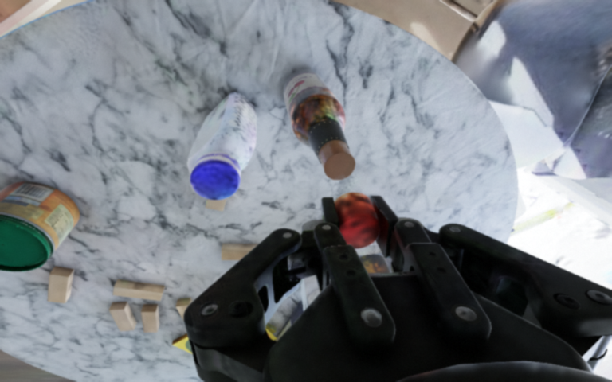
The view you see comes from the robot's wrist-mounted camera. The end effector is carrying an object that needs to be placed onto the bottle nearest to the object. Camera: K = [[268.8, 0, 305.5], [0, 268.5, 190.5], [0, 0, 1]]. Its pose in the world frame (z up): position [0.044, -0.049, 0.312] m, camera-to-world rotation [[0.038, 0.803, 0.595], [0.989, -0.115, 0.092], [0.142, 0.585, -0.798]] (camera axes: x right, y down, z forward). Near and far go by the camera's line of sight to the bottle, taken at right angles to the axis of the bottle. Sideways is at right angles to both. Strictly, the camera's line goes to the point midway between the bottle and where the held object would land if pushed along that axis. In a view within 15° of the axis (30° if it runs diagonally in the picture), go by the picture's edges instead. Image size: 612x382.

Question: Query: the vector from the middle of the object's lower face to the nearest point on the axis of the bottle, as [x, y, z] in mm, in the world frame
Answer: [-15.1, -1.3, 0.0]
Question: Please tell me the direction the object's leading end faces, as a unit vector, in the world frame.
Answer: [0.06, 0.10, -0.99]
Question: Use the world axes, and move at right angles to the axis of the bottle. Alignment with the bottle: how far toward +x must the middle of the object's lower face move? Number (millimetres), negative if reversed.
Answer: -15.1
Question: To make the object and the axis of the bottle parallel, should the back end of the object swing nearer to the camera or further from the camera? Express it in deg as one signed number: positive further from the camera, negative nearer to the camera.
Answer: 5
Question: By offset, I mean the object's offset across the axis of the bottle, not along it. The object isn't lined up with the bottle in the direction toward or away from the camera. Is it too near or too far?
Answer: Too far
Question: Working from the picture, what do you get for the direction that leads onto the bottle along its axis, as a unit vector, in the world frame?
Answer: [0.00, 0.00, -1.00]
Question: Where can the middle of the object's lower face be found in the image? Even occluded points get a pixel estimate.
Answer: x=351, y=209
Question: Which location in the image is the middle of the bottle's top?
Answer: x=340, y=166
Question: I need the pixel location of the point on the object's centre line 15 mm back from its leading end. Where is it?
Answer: x=356, y=225
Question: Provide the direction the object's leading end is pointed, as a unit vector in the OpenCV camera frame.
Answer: [-0.04, -0.55, 0.84]
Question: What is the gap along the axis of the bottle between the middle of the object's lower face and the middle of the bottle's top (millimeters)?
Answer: 26.0
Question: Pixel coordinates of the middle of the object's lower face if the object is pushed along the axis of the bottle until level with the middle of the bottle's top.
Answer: x=341, y=185
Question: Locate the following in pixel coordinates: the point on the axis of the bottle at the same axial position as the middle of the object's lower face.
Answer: x=350, y=190
